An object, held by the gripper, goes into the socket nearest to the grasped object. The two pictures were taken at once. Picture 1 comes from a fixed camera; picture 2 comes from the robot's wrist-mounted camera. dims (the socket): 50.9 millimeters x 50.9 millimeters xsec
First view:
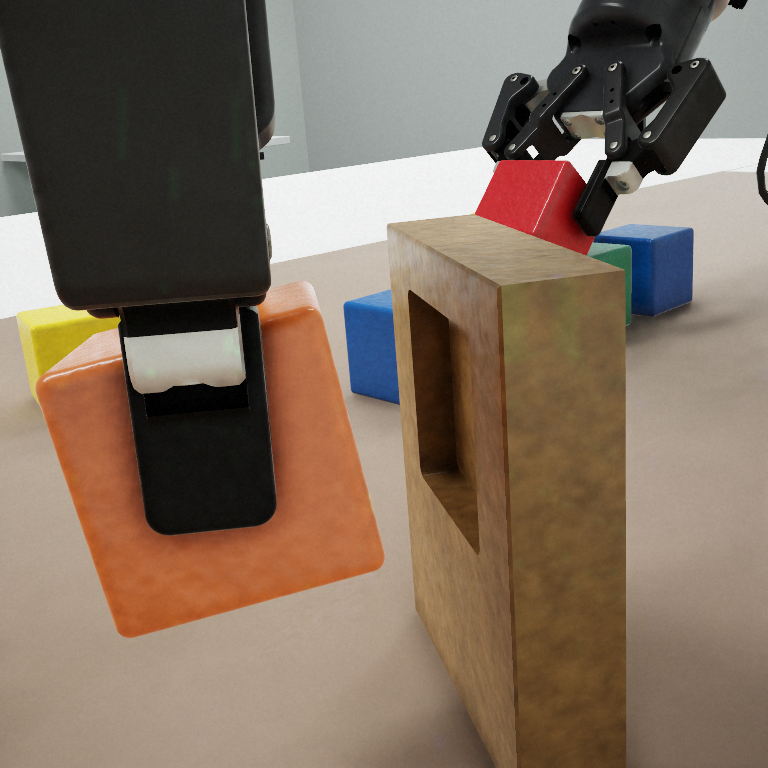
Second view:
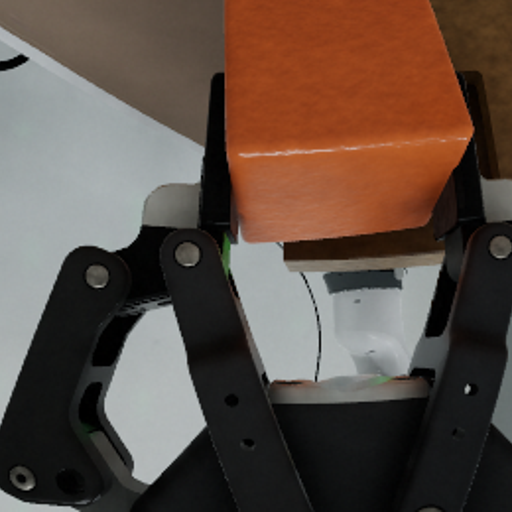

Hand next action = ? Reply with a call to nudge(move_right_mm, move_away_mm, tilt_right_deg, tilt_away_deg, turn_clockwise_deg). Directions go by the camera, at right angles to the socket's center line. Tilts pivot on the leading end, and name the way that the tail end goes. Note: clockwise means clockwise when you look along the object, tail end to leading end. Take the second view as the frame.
nudge(27.7, 20.2, -4, -10, 6)
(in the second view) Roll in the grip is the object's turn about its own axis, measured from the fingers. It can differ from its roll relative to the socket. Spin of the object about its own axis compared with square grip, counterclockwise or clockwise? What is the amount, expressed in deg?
5° counterclockwise
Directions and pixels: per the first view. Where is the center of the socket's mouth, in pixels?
(441,413)
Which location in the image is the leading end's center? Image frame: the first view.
(346,409)
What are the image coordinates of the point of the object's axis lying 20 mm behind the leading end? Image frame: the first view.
(246,436)
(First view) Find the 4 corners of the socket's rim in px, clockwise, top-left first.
(407,287), (468,333), (480,559), (420,474)
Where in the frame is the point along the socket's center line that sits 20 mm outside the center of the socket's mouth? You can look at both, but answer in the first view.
(358,426)
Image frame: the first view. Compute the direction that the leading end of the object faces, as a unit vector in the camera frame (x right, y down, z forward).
[0.97, -0.26, 0.05]
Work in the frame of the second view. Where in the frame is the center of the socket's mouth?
(419,140)
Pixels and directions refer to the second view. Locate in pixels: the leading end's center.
(325,160)
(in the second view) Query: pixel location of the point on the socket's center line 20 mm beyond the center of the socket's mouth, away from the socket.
(426,116)
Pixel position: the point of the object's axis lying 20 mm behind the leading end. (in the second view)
(330,122)
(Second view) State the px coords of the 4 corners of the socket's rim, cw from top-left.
(341,78), (481,69), (504,204), (346,218)
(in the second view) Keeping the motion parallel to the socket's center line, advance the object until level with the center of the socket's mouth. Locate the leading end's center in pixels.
(328,188)
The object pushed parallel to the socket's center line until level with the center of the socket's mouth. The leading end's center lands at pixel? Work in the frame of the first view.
(479,390)
